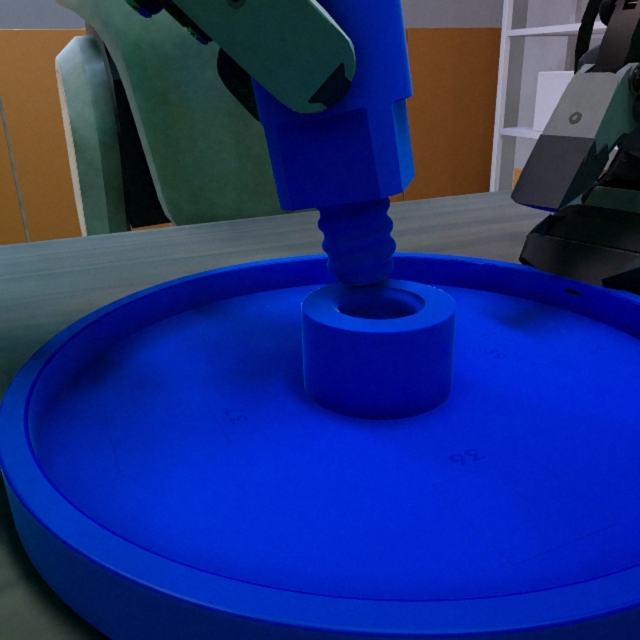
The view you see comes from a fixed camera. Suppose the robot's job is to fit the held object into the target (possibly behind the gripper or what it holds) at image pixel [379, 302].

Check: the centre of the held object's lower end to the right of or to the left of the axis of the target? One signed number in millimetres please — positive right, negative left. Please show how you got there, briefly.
Lower end at (365,276), target at (379,302)
Gap along the axis ≈ 2.1 mm
Pushed straight in, it lands at (365,283)
Its miss has a component of 13.9 px left
Scale that way ≈ 3.4 px/mm
Offset = 13.9 / 3.4 = 4.1 mm
Answer: -4.1
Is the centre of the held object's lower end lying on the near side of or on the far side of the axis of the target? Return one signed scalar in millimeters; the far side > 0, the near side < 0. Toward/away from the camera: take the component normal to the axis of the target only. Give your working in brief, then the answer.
Lower end at (365,276), target at (379,302)
Gap along the axis ≈ 2.1 mm
Pushed straight in, it lands at (365,283)
Its miss has a component of 18.5 px to the far side
Scale that way ≈ 1.12 px/mm
Offset = 18.5 / 1.12 = 16.5 mm
Answer: +16.5
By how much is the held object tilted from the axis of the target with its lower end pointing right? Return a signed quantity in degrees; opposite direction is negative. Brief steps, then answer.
Lower end at (365,276)
30 mm back along its center line: (348,178)
If it were straight, that would be at (365,177)
The difference has a component of 16.7 px left
At about 3.46 px/mm, that's 16.7 / 3.46 = 4.8 mm
Its rear end leans asin(4.8 / 30) = 9° that way, so its lower end points right
Answer: +9
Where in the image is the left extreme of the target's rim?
(333,301)
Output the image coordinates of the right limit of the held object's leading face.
(394,272)
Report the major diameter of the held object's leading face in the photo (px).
58 px
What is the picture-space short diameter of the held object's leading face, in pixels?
16 px
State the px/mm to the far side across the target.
1.2
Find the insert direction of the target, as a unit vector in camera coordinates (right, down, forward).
[0.02, 0.93, 0.37]
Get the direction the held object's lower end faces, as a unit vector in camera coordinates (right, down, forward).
[0.18, 0.92, 0.33]
